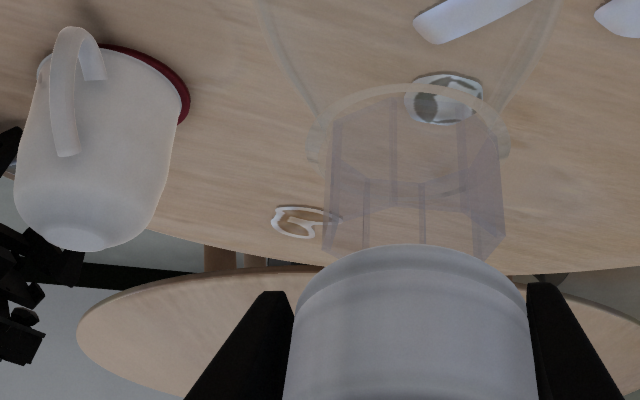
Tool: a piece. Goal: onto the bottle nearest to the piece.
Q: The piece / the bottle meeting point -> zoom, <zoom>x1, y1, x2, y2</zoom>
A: <zoom>250, 90, 560, 400</zoom>
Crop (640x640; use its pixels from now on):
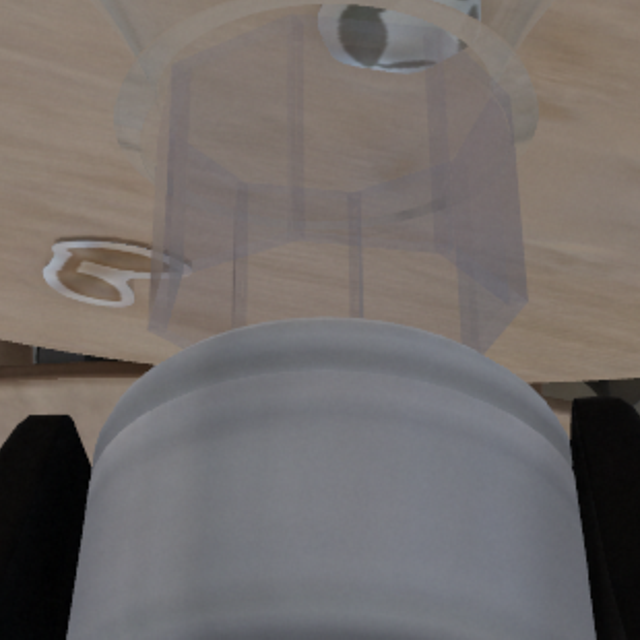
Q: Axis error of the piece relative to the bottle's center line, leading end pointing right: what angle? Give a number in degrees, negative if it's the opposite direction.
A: 1
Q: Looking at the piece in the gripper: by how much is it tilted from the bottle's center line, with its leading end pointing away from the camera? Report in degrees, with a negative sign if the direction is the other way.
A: 16
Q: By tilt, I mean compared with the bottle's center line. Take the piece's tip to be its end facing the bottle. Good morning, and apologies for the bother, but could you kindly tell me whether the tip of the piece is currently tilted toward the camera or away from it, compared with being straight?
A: Away
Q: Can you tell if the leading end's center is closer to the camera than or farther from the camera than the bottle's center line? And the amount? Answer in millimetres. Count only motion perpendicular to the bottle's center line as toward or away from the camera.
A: farther, 2 mm
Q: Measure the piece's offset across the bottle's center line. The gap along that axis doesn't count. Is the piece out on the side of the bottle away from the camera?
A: Yes
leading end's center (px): (330, 447)
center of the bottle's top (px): (330, 316)
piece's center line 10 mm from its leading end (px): (329, 577)
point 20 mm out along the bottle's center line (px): (334, 599)
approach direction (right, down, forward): [0.05, -0.89, 0.46]
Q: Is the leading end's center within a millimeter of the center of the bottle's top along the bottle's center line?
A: no
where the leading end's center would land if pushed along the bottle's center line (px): (328, 327)
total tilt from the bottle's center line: 16 degrees
